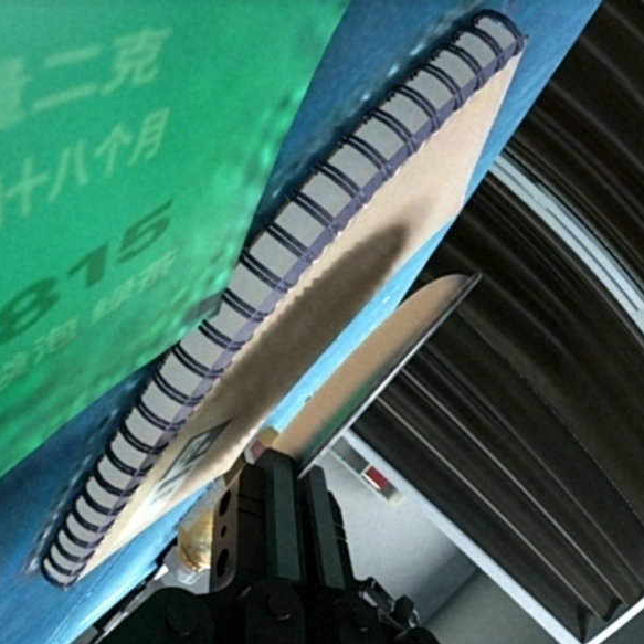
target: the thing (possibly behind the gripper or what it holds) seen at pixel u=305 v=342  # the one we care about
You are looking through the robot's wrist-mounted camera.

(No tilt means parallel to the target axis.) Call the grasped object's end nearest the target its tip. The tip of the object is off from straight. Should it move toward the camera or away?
toward

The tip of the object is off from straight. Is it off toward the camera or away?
away

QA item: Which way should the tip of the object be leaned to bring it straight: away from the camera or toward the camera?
The tip should be leaned 3° toward the camera.

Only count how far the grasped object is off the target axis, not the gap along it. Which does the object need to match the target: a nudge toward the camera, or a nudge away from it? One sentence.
It needs a nudge toward the camera.

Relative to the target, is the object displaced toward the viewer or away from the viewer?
Away from the viewer

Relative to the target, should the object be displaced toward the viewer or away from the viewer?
Toward the viewer

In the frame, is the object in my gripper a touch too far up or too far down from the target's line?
down

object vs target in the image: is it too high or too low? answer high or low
low
